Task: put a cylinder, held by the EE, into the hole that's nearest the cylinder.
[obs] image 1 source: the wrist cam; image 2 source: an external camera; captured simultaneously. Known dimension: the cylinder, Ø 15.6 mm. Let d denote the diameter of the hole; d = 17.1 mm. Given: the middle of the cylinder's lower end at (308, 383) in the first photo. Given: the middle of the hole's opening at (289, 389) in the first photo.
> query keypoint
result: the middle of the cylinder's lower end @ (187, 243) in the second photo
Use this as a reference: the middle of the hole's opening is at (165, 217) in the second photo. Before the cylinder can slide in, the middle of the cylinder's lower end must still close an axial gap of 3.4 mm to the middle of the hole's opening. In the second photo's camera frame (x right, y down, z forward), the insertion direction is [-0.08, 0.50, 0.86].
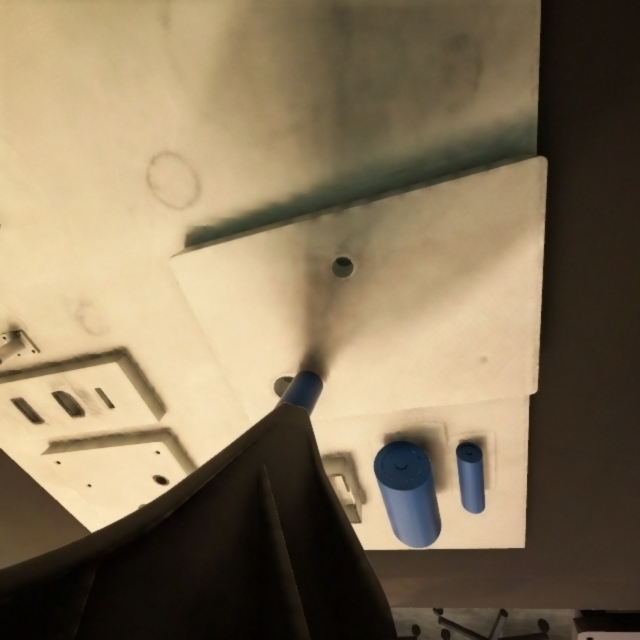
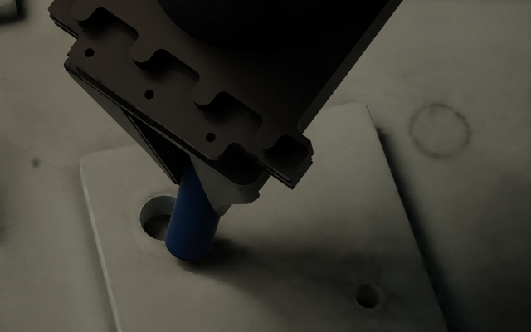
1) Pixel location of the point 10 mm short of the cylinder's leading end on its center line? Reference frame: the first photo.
(302, 394)
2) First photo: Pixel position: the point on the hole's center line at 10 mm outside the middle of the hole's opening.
(285, 402)
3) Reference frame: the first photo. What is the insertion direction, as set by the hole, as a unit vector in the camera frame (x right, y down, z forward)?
[0.12, -0.49, 0.87]
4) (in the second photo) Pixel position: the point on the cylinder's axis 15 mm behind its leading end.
(195, 216)
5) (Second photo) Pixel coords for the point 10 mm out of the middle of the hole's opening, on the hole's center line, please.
(166, 203)
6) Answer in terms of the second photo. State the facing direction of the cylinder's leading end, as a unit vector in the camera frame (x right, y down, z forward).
[-0.21, 0.61, 0.76]
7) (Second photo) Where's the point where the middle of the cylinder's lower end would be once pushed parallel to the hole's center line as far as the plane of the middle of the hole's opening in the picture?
(187, 247)
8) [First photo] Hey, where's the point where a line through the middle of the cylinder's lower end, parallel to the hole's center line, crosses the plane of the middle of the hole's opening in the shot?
(309, 379)
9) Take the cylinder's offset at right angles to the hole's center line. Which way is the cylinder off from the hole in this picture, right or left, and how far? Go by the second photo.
Right, 8.0 mm
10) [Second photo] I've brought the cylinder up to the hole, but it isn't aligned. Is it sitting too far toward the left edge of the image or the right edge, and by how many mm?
The right edge, 8.0 mm
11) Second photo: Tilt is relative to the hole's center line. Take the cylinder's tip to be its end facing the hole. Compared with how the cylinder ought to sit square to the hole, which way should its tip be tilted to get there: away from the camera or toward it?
Away from the camera
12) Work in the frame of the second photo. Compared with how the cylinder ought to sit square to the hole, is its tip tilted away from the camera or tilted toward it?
Toward it
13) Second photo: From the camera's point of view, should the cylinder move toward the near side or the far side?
Toward the far side.
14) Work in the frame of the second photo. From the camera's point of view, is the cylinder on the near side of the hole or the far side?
The near side.
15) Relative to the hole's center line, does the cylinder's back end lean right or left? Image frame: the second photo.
right
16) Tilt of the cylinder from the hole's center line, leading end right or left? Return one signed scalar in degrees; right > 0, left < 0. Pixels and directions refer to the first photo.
10.2
